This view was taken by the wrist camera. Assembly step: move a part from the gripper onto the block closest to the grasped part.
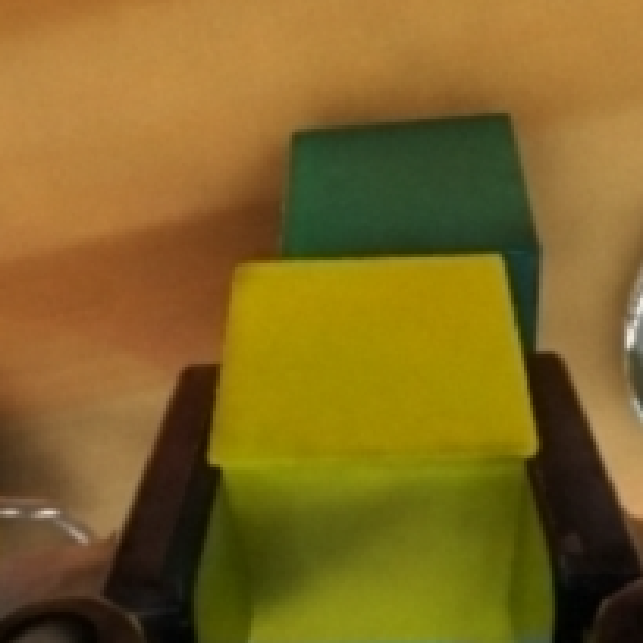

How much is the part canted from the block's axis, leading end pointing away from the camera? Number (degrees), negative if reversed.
+1
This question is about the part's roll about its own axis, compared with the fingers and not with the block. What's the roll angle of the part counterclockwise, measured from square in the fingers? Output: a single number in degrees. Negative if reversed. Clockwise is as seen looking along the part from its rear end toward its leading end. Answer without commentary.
0
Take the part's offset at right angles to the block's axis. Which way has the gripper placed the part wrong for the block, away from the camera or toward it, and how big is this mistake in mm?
Toward the camera, 0.9 mm.
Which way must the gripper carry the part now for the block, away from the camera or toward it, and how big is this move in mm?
Away from the camera, 0.9 mm.
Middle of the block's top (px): (416, 356)
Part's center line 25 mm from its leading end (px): (378, 535)
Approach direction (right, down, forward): [-0.05, -0.70, 0.72]
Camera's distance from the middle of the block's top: 11.4 cm
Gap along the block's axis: 1.5 mm
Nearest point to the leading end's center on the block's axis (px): (417, 365)
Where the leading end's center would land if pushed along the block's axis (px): (374, 353)
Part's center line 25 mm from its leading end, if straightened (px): (380, 537)
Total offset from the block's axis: 5.0 mm
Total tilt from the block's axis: 1 deg
